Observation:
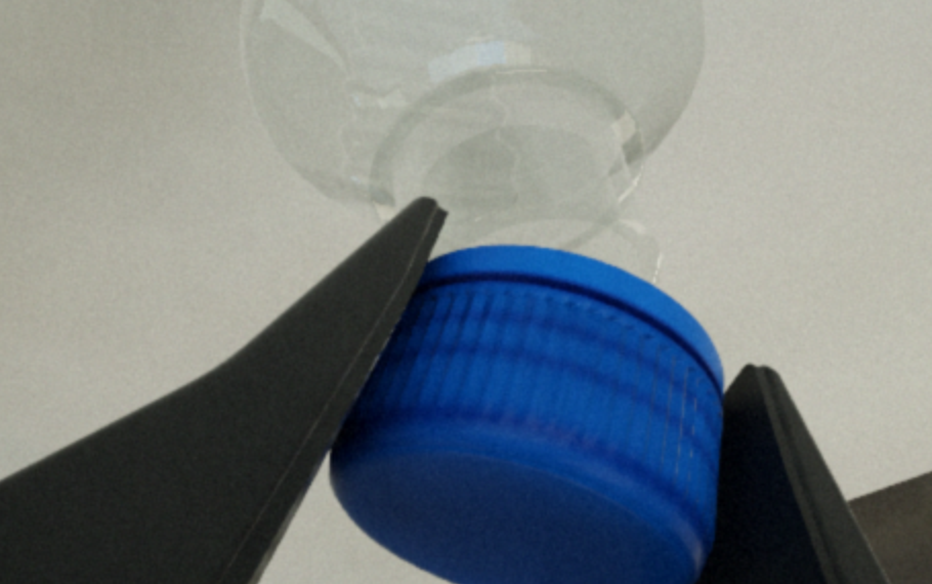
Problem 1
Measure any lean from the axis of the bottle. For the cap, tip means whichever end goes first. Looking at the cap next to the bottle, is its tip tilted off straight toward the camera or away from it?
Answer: Its tip is tilted off away from the camera.
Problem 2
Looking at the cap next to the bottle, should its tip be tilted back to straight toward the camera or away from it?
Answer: Its tip should be tilted back toward the camera.
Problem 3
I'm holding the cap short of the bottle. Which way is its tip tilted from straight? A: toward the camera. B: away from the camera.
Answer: B
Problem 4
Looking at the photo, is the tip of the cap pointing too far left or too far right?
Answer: It's pointing too far right.
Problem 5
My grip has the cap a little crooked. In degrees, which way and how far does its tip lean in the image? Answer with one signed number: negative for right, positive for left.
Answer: -23°
